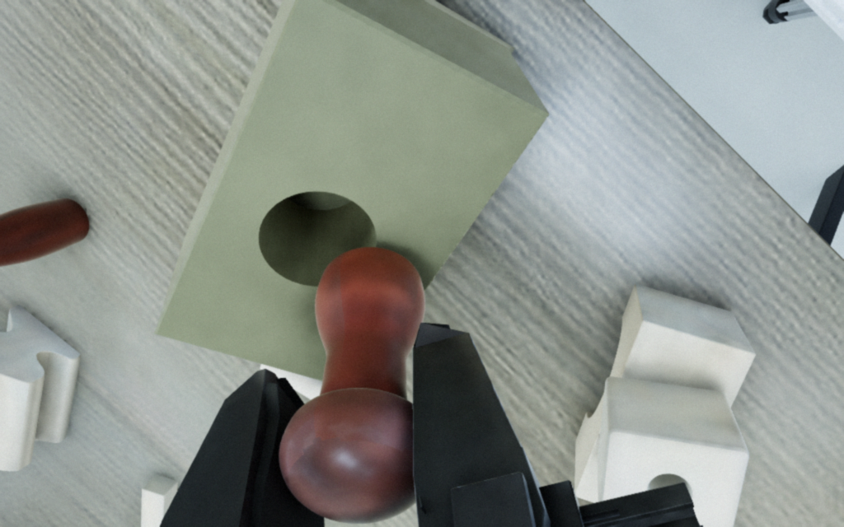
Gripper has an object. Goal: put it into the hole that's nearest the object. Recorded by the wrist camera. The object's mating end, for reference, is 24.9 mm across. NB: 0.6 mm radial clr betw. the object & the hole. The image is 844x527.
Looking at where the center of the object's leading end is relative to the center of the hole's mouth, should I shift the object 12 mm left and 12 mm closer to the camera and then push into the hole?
No. Swing the object's rear end 5° right, pivoting on its leading end. Then make that move, and slide it straight in.

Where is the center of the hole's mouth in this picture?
(318, 241)

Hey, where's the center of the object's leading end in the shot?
(371, 286)

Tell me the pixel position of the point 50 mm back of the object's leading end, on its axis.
(358, 469)

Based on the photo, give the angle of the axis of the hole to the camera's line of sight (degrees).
36°

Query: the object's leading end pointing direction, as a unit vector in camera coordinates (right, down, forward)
[-0.02, -0.61, 0.79]

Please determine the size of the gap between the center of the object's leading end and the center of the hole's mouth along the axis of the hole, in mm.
2 mm

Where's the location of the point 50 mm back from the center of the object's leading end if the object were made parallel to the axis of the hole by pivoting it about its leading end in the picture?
(385, 469)

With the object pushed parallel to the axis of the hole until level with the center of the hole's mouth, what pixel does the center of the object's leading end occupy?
(371, 279)
